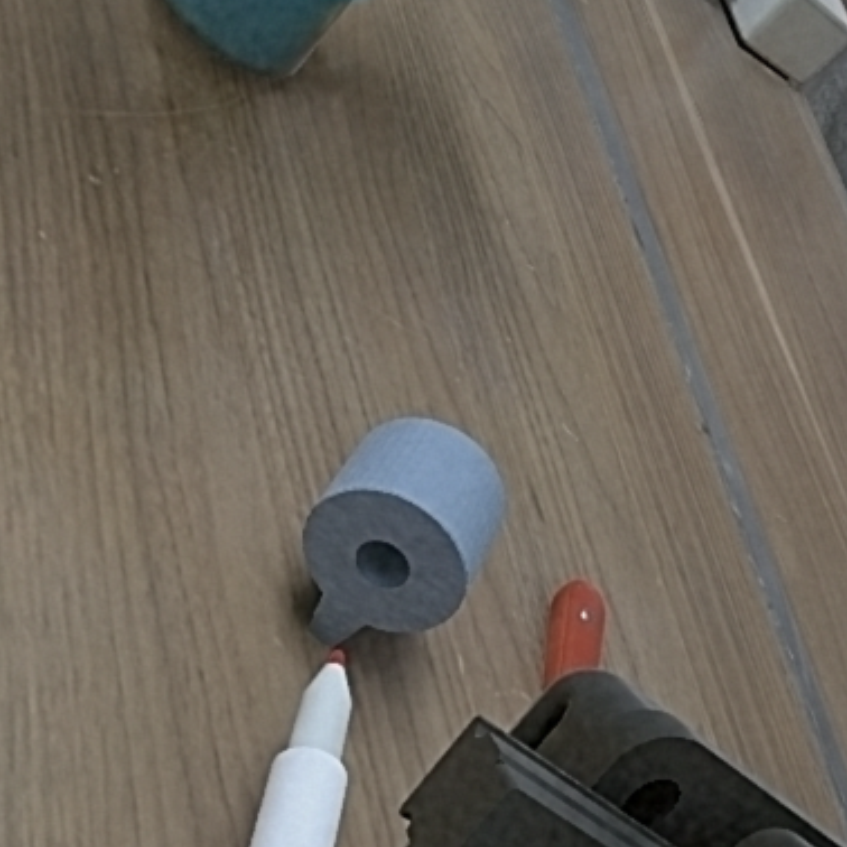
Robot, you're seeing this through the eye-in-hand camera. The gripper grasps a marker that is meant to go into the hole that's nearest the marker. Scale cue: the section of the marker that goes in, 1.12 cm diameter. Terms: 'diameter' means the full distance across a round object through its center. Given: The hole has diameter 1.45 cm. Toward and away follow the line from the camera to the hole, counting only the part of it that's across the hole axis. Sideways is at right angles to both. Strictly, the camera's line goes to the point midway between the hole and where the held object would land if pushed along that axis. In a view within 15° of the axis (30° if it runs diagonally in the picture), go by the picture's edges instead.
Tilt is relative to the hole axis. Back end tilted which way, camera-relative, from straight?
Toward the camera.
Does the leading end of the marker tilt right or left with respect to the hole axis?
left
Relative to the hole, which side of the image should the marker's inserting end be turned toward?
Right
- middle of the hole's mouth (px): (382, 564)
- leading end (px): (338, 650)
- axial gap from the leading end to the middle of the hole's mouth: 32.7 mm
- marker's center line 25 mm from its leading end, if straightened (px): (295, 724)
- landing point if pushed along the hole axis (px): (388, 567)
